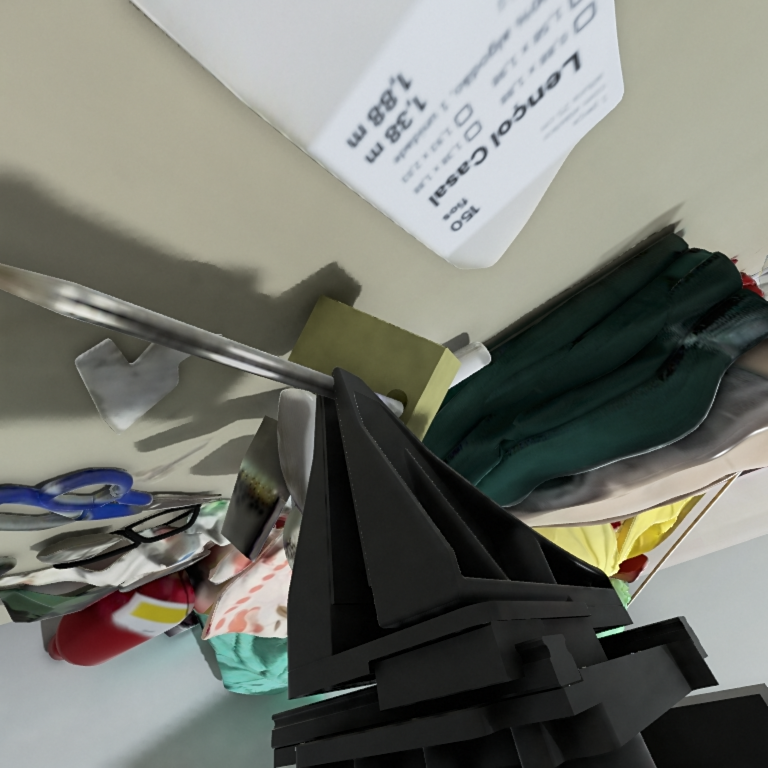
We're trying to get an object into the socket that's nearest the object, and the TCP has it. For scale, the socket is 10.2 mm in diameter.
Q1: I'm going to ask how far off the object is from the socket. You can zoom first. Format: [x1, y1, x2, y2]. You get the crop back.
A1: [350, 350, 450, 450]
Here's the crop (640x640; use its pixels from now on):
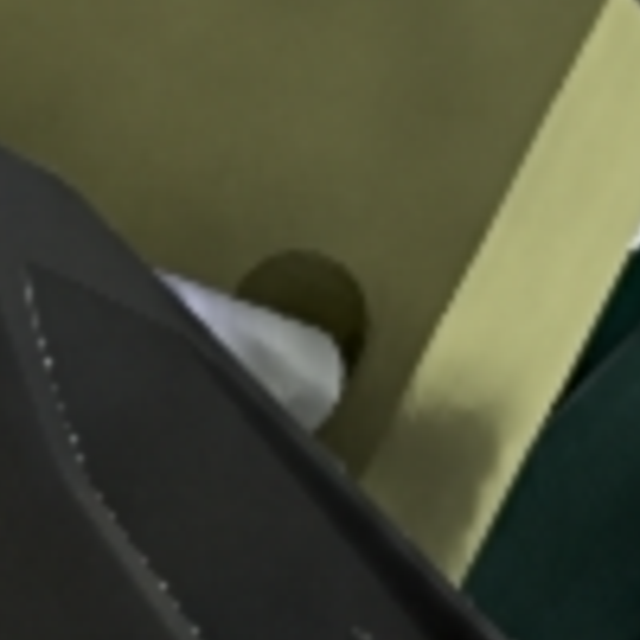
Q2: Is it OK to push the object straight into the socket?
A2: No. Tilt the object's tail end 19 deg toward the viewer, pivoting on its leading end. Move the object 3.2 mm toward the top of the picture and 2.8 mm away from the viewer. Then push it straight in.
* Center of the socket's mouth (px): (294, 327)
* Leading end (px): (299, 381)
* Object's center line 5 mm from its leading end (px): (247, 364)
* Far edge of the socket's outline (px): (227, 302)
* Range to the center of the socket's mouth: 15.6 cm
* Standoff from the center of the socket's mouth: 2.7 mm
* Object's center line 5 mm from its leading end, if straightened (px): (268, 371)
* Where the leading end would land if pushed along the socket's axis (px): (314, 387)
